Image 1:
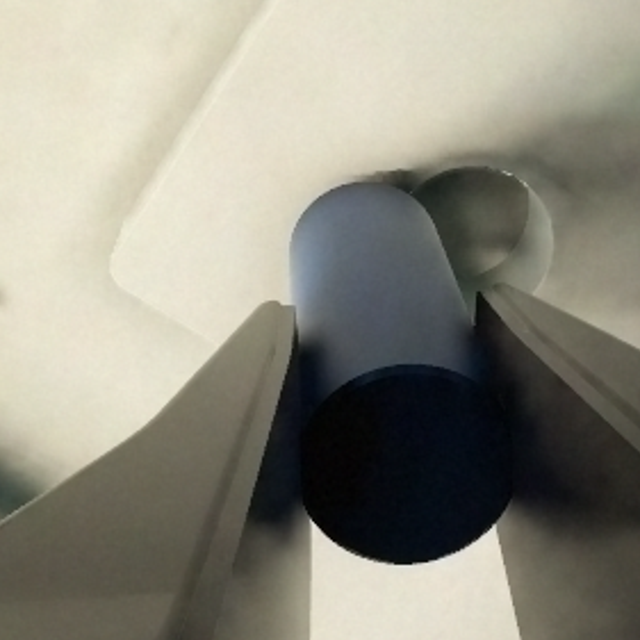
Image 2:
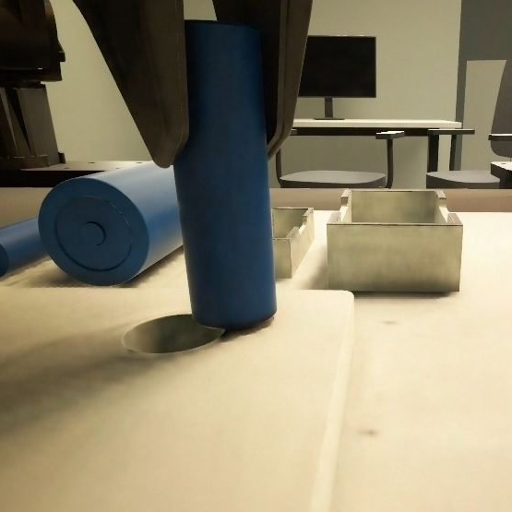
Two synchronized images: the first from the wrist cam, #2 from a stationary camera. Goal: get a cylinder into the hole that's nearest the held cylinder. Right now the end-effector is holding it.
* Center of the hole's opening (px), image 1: x=469, y=247
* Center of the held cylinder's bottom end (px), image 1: x=364, y=253
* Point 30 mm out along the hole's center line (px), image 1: x=516, y=362
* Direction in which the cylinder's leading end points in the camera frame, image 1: [-0.04, -0.36, 0.93]
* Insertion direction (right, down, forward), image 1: [-0.03, -0.38, 0.92]
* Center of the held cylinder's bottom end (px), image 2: x=235, y=313
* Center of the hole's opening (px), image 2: x=175, y=331
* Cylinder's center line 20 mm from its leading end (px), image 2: x=225, y=209
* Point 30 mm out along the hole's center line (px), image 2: x=152, y=159
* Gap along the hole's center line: 0.10 cm
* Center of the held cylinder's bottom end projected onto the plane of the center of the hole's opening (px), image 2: x=236, y=318
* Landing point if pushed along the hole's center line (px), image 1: x=363, y=250
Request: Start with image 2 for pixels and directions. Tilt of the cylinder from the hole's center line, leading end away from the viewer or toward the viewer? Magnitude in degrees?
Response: 1 deg away
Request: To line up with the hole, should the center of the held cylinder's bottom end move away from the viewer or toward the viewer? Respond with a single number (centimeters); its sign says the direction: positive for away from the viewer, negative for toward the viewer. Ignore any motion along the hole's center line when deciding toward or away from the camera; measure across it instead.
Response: -0.27
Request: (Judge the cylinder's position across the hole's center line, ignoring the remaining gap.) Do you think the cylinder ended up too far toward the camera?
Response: No
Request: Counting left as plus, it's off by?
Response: -10.8 mm
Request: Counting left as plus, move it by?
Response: 10.8 mm
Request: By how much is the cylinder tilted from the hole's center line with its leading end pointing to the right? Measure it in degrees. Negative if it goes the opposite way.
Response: 0
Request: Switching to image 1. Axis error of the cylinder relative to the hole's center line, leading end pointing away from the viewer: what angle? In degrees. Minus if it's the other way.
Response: 1
